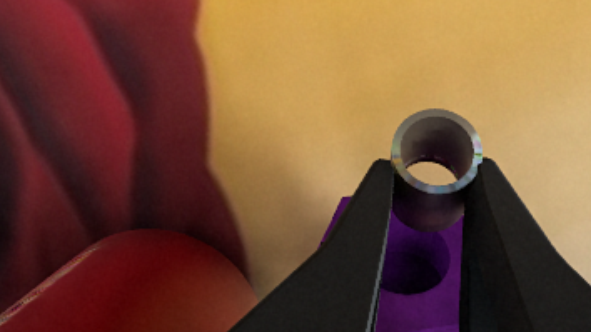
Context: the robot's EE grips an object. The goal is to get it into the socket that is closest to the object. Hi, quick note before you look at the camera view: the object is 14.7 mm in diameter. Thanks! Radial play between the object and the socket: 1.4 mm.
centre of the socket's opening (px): (404, 255)
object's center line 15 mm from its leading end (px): (434, 161)
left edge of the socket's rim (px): (359, 248)
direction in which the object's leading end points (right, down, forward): [-0.02, 0.50, 0.87]
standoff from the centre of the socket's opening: 16 mm
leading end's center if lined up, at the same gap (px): (411, 200)
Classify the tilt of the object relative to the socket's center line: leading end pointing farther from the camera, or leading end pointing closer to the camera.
farther
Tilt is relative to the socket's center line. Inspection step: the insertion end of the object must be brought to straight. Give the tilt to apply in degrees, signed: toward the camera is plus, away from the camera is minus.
21°
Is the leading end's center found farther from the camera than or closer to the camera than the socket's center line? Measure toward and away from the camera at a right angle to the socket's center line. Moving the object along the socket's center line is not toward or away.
farther
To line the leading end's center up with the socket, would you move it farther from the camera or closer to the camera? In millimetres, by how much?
closer, 2 mm
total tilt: 21 degrees
